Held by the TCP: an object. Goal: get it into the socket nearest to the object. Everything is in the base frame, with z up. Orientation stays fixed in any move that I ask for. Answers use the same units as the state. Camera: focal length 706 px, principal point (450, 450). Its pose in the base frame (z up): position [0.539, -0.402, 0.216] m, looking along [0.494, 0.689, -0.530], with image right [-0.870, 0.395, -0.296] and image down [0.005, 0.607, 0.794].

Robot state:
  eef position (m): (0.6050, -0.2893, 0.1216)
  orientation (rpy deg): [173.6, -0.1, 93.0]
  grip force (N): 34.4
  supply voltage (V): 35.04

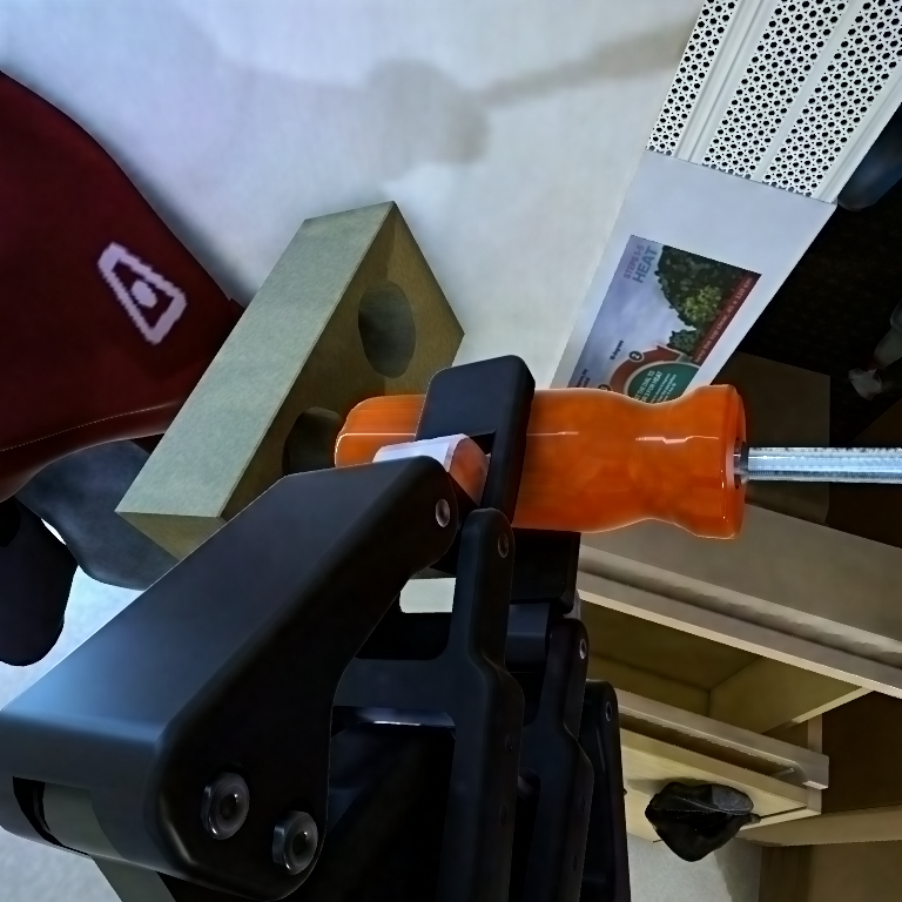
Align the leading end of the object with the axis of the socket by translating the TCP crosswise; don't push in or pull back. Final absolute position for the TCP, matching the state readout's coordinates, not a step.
(0.6050, -0.2817, 0.1182)
